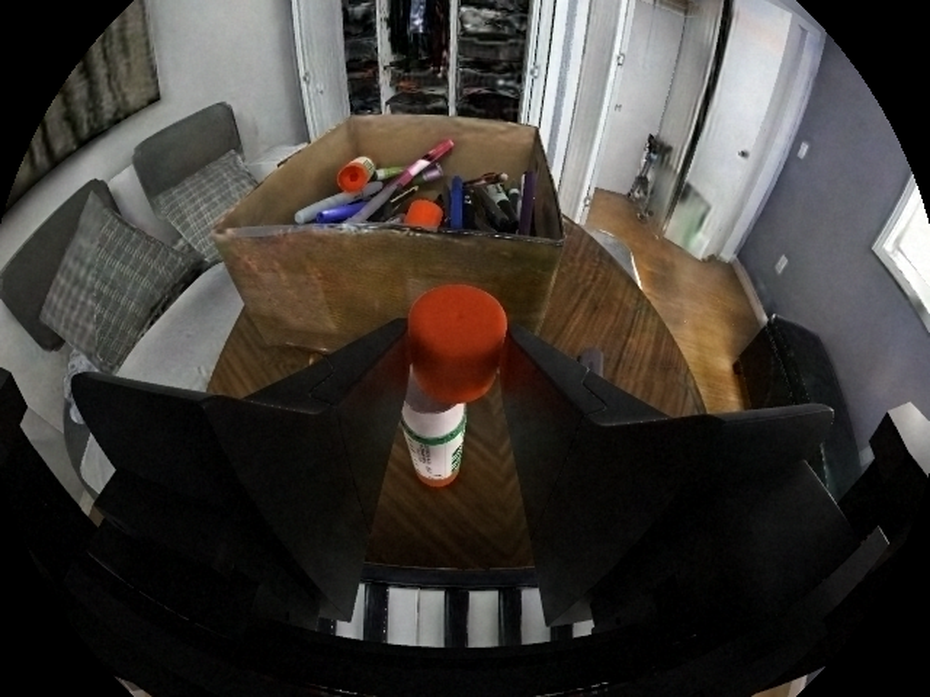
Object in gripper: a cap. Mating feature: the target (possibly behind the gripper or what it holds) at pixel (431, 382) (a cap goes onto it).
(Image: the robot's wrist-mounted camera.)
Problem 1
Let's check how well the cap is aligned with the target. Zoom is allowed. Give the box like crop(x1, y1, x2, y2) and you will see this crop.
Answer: crop(350, 290, 550, 490)
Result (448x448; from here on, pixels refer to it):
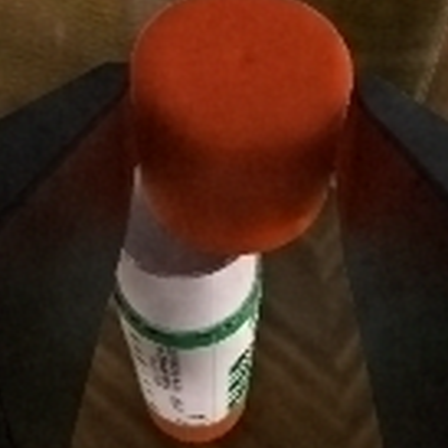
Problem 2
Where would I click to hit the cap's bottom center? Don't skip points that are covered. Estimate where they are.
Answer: (234, 172)
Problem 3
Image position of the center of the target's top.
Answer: (181, 207)
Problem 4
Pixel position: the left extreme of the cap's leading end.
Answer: (140, 171)
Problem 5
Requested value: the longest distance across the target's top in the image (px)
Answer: 158
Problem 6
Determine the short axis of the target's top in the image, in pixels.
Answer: 136
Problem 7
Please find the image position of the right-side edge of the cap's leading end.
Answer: (328, 171)
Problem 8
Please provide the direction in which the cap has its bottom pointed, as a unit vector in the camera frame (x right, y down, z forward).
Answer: [-0.06, 0.60, 0.80]
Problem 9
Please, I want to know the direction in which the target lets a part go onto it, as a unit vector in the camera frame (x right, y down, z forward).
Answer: [-0.05, 0.59, 0.80]
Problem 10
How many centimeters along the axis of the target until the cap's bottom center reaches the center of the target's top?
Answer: 0.79 cm
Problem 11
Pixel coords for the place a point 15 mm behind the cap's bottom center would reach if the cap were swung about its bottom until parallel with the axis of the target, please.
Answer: (238, 103)
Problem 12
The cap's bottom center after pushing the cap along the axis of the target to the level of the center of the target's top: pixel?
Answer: (233, 202)
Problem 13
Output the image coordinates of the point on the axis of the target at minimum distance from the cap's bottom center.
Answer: (180, 177)
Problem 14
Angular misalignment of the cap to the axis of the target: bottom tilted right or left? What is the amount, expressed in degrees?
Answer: 0°
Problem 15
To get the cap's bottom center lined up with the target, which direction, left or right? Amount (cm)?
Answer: 0.74 cm left
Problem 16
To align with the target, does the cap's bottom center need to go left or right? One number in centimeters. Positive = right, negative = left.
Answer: -0.74
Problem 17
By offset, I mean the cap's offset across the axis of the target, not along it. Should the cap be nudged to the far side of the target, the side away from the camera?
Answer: No
